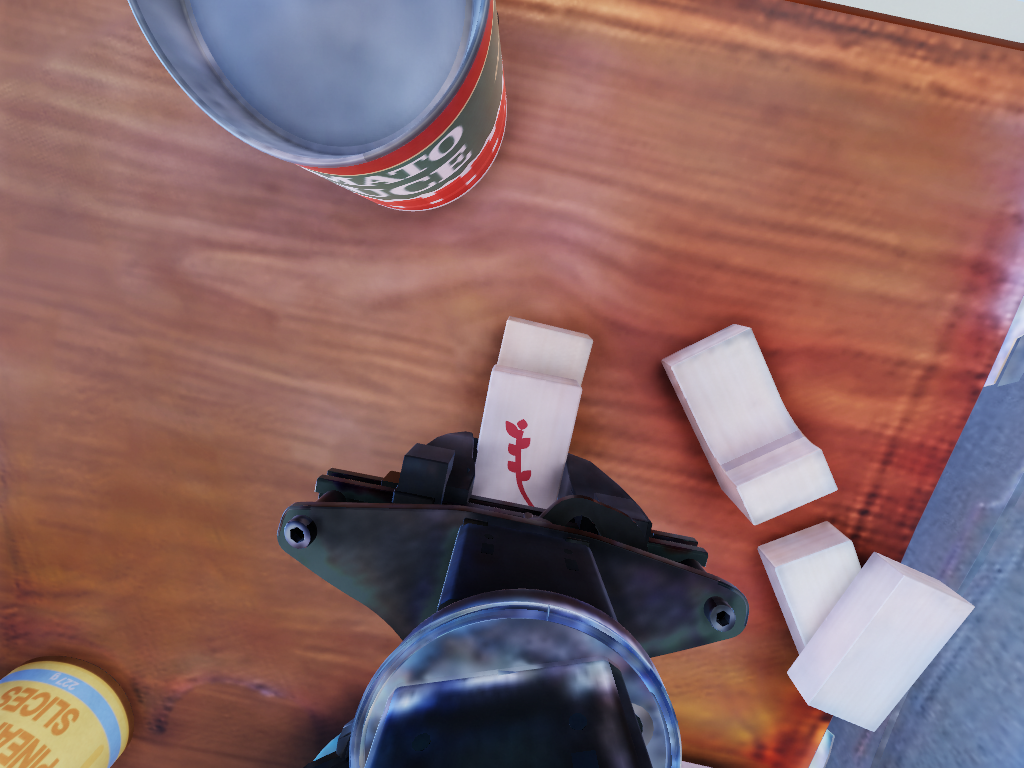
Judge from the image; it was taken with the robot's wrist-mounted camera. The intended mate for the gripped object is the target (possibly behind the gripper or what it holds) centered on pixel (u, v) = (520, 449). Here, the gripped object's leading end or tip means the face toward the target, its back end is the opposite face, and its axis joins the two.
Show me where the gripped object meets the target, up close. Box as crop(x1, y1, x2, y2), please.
crop(350, 120, 840, 610)
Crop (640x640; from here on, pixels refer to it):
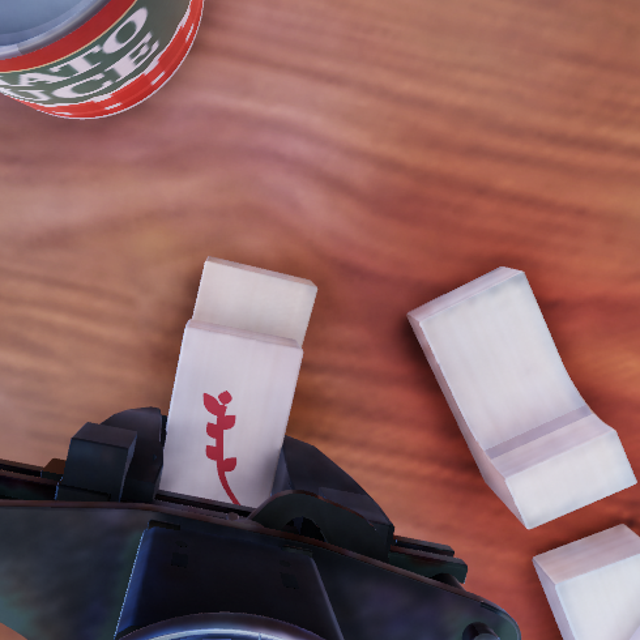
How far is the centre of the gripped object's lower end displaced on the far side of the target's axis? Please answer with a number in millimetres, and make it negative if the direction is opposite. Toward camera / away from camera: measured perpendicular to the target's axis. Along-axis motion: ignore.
0
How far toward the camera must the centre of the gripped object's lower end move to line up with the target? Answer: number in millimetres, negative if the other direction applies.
0
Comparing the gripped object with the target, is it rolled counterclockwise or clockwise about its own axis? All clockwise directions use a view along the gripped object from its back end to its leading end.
Counterclockwise
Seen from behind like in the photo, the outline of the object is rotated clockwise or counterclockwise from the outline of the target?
counterclockwise
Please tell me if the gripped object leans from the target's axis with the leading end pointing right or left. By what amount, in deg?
1 degree left
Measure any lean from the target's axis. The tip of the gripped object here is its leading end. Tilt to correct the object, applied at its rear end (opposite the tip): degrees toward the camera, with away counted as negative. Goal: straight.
-3°
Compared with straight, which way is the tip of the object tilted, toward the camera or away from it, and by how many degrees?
Away from the camera, 3°
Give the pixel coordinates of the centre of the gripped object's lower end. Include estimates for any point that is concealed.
(220, 435)
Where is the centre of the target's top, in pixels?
(222, 430)
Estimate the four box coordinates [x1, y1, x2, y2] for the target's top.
[136, 259, 320, 580]
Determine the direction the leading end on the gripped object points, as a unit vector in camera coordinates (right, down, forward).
[0.02, -0.18, 0.98]
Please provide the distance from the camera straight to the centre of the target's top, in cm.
17.1 cm
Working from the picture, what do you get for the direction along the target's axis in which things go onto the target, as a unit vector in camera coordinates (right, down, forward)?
[0.03, -0.23, 0.97]
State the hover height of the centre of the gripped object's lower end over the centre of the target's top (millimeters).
4
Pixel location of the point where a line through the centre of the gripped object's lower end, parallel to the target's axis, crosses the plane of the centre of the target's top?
(221, 430)
